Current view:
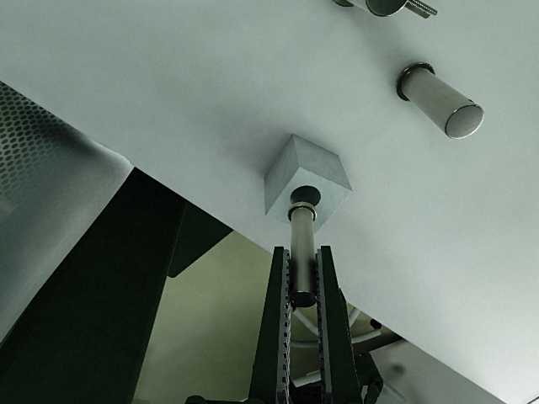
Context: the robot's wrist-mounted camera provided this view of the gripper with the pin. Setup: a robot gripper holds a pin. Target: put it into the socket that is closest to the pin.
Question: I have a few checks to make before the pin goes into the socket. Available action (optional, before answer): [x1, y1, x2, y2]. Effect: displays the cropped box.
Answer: [240, 160, 380, 300]
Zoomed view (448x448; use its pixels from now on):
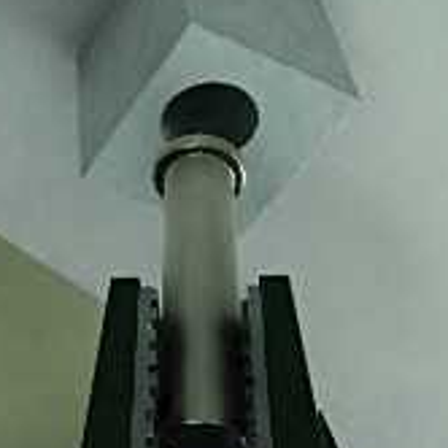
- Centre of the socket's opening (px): (209, 122)
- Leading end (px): (198, 168)
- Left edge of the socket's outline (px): (160, 131)
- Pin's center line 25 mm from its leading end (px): (199, 259)
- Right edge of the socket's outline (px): (259, 112)
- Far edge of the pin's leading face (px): (205, 202)
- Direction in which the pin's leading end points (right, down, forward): [0.07, -0.62, 0.78]
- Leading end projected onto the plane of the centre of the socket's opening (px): (189, 114)
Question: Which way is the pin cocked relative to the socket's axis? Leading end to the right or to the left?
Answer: Right
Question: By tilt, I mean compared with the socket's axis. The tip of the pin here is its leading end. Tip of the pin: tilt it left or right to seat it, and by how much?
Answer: Left by 6°
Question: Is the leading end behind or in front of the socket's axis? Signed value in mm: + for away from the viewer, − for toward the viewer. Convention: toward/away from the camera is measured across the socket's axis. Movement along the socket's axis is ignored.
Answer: -3
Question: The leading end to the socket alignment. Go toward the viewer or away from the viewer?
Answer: Away
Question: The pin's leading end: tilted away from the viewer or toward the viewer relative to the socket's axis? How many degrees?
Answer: 2 deg away
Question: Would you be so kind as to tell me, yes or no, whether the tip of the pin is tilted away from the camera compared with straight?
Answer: Yes
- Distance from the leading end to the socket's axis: 5 mm
